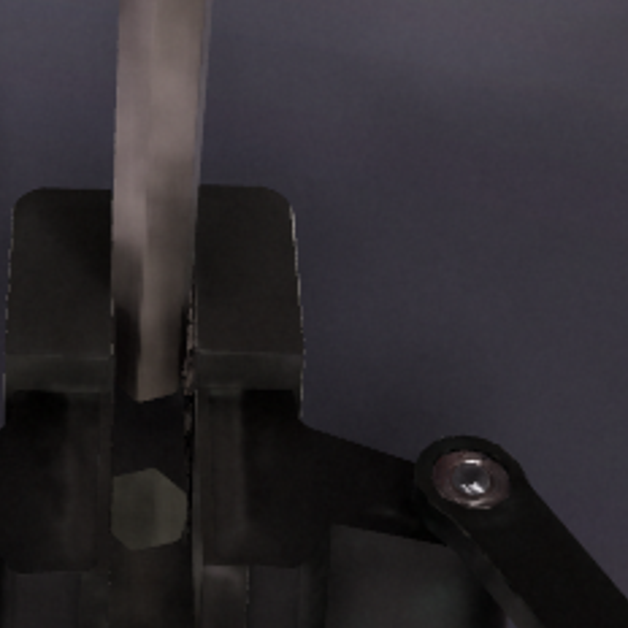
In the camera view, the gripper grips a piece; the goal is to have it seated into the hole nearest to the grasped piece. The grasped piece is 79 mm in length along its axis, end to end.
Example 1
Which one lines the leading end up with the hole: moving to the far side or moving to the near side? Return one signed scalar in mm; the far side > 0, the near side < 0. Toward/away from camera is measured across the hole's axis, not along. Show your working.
Leading end at (147, 365), hole at (143, 508)
Gap along the axis ≈ 9.2 mm
Pushed straight in, it lands at (144, 448)
Its miss has a component of 60.4 px to the far side
Scale that way ≈ 11.37 px/mm
Offset = 60.4 / 11.37 = 5.3 mm
=> -5.3
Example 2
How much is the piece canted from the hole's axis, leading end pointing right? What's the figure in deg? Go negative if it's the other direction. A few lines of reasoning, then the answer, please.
Leading end at (147, 365)
30 mm back along its center line: (158, 152)
If it were straight, that would be at (155, 68)
The difference has a component of 4.9 px right
At about 14.41 px/mm, that's 4.9 / 14.41 = 0.3 mm
Its tail end leans asin(0.3 / 30) = 1° that way, so its leading end points left
=> -1
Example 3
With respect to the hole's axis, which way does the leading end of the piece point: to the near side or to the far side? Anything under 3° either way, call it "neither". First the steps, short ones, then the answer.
Leading end at (147, 365)
30 mm back along its center line: (158, 152)
If it were straight, that would be at (155, 68)
The difference has a component of 74.9 px to the near side
At about 10.56 px/mm, that's 74.9 / 10.56 = 7.1 mm
Its tail end leans asin(7.1 / 30) = 14° that way, so its leading end points to the far side
=> Far side
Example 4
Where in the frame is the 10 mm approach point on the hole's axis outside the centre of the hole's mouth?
(146, 418)
